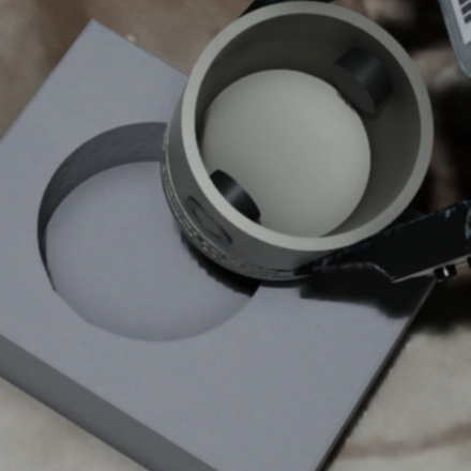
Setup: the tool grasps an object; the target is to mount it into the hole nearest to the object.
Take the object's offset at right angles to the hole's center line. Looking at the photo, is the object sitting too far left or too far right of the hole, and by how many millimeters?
Too far right, 28 mm
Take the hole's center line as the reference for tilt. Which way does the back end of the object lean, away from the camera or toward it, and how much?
Toward the camera, 11.5 degrees.
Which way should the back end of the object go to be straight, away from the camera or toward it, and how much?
Away from the camera, 11.5 degrees.
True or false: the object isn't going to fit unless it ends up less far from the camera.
True
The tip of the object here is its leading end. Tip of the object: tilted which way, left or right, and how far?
5.5° to the left
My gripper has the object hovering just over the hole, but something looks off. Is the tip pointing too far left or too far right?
Too far left.
